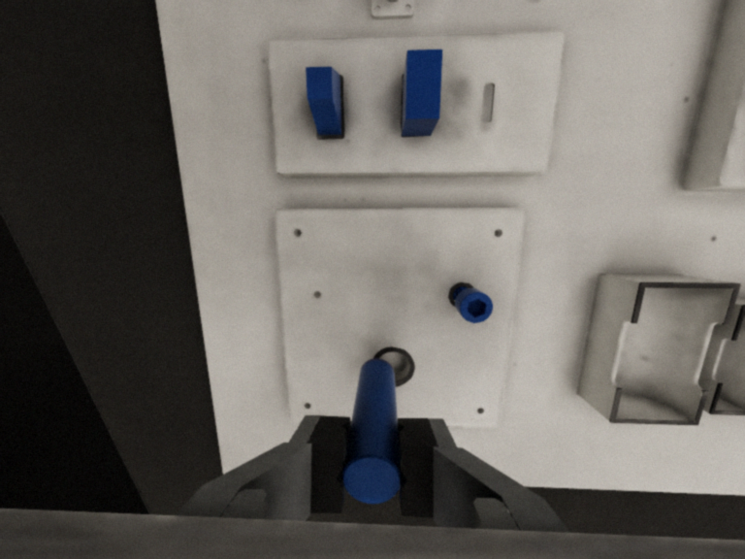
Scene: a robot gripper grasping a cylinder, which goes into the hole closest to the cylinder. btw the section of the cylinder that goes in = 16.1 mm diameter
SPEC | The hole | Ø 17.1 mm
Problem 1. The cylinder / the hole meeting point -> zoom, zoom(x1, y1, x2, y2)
zoom(230, 280, 460, 510)
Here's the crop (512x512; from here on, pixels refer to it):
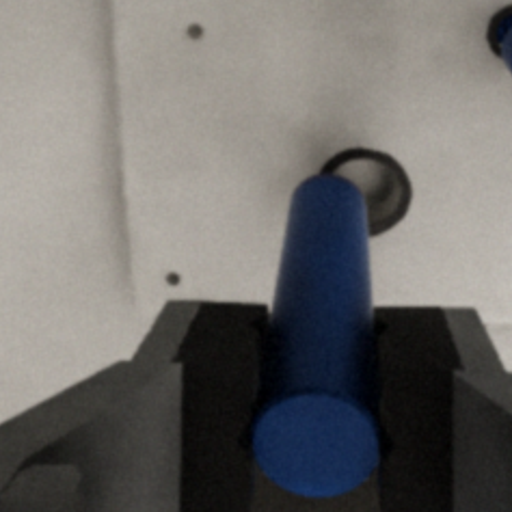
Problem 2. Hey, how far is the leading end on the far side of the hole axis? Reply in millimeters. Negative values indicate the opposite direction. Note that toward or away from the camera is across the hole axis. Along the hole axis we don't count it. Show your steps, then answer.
Leading end at (327, 207), hole at (363, 193)
Gap along the axis ≈ 9.8 mm
Pushed straight in, it lands at (328, 182)
Its miss has a component of 11.0 px nearer to the camera
Scale that way ≈ 4.04 px/mm
Offset = 11.0 / 4.04 = 2.7 mm
Answer: -2.7
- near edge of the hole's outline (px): (362, 158)
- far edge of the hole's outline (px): (363, 227)
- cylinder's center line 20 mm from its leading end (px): (324, 272)
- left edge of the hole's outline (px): (325, 193)
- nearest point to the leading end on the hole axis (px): (365, 219)
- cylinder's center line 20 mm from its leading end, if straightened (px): (325, 273)
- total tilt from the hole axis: 0°
